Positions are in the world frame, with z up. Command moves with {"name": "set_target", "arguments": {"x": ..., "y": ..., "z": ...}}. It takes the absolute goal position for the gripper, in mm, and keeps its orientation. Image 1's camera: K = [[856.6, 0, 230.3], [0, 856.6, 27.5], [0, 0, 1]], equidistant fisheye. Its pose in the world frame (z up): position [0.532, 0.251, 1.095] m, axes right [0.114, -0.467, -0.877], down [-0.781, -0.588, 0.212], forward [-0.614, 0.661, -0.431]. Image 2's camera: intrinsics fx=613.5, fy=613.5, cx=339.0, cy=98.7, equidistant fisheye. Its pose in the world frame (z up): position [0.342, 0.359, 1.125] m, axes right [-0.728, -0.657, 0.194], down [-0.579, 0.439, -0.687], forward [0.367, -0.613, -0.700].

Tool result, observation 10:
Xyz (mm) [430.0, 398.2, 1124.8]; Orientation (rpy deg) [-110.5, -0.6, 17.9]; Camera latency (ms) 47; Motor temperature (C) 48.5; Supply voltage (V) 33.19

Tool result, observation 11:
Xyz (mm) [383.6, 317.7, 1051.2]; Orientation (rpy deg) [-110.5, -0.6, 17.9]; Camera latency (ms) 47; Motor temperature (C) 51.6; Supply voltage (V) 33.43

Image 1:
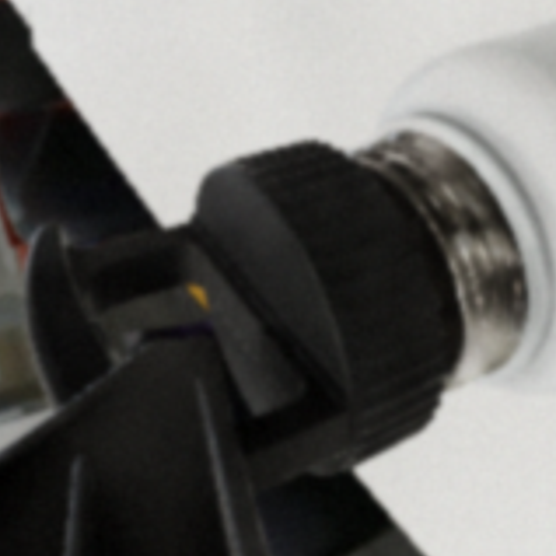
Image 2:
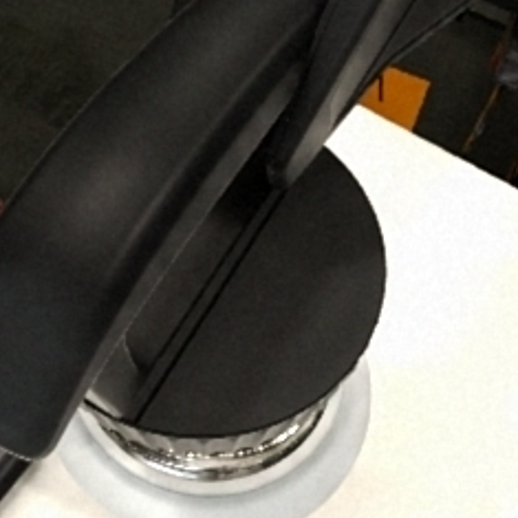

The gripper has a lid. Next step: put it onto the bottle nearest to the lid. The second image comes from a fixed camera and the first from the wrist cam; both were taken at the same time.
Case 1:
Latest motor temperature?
51.6 C
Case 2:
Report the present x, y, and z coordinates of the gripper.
[383.6, 317.7, 1051.2]
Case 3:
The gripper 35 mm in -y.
{"name": "set_target", "arguments": {"x": 383.6, "y": 282.7, "z": 1051.2}}
